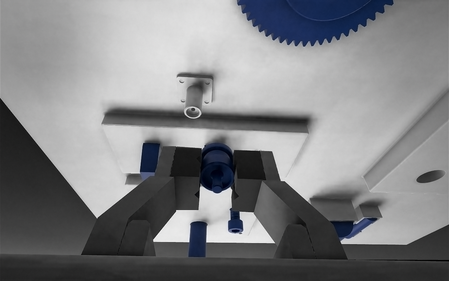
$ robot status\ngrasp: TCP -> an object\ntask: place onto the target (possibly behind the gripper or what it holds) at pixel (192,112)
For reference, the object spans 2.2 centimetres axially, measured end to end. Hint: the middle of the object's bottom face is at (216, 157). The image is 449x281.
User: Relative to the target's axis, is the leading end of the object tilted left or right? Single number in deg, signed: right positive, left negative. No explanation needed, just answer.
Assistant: 0.8

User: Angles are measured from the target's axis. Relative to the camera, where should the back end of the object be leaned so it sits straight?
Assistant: Away from the camera

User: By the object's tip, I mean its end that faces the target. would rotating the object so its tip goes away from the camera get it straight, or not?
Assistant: no

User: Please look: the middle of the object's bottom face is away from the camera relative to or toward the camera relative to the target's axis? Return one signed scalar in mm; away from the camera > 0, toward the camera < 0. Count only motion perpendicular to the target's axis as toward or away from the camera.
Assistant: 4

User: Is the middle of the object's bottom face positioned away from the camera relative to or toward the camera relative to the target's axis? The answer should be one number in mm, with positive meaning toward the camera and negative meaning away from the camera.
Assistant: -4

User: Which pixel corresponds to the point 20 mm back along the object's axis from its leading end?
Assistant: (217, 186)

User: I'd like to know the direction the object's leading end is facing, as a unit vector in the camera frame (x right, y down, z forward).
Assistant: [-0.04, -0.44, 0.90]

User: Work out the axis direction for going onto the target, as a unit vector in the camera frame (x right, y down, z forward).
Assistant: [-0.01, -0.77, 0.64]

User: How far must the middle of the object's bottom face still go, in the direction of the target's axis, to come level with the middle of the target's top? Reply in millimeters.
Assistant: 22 mm

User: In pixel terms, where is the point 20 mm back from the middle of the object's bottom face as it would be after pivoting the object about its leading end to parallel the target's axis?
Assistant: (216, 201)

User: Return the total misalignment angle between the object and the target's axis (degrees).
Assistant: 24.4°
